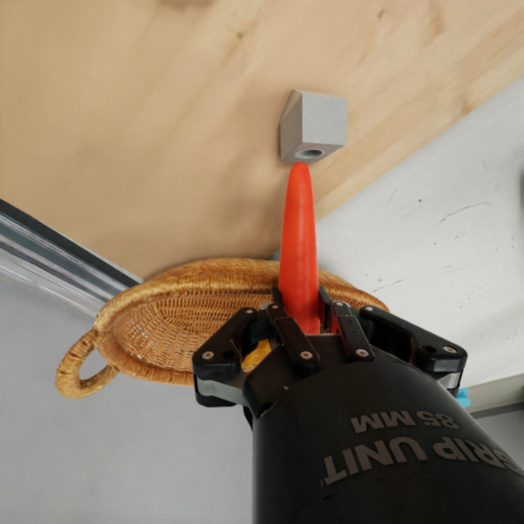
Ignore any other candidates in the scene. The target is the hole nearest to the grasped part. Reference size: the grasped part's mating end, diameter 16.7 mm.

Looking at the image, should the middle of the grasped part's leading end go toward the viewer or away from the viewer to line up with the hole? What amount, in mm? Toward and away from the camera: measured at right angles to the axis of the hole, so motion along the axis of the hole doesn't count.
Unclear from this view: somewhere between 3 mm toward and 7 mm away. I'd look again from closer, or from another side.
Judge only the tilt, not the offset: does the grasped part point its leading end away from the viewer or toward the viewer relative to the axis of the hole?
toward
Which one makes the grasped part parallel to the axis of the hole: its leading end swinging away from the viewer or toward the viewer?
away
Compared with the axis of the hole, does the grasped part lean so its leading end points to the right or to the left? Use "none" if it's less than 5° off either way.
none
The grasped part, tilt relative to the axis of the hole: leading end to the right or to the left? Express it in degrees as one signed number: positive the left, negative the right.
0
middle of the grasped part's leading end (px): (299, 161)
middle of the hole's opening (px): (309, 154)
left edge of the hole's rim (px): (296, 155)
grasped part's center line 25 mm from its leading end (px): (300, 196)
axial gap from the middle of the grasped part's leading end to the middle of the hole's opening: 6 mm
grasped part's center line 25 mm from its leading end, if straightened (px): (299, 195)
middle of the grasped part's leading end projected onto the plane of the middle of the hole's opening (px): (299, 153)
